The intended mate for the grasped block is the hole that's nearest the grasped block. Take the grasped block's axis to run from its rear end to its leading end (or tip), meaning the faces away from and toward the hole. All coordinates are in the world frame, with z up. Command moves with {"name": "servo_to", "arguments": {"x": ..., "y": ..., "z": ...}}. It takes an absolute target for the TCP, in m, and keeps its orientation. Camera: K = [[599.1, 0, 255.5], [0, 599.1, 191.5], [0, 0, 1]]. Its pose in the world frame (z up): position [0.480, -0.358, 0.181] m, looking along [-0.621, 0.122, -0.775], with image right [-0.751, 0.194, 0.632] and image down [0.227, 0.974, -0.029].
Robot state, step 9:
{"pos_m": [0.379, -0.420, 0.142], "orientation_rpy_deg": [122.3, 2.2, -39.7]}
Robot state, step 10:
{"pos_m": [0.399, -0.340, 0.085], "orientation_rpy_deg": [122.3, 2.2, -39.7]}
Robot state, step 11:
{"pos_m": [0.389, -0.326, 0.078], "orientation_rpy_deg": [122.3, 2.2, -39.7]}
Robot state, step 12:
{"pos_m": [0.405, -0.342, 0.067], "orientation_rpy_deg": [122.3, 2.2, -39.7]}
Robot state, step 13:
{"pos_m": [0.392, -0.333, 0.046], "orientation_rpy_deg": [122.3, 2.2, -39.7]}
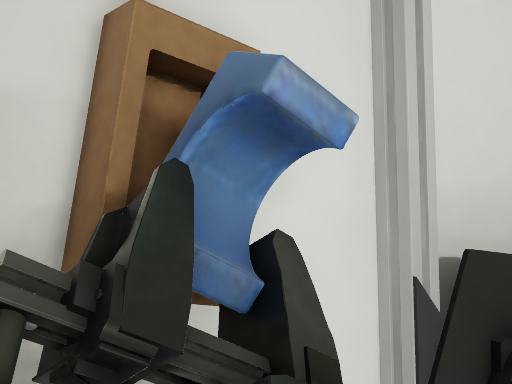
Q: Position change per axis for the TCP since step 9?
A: [0.013, 0.087, -0.096]
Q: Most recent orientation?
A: [122.3, 2.2, -39.7]
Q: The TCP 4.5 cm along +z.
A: {"name": "servo_to", "arguments": {"x": 0.392, "y": -0.333, "z": 0.091}}
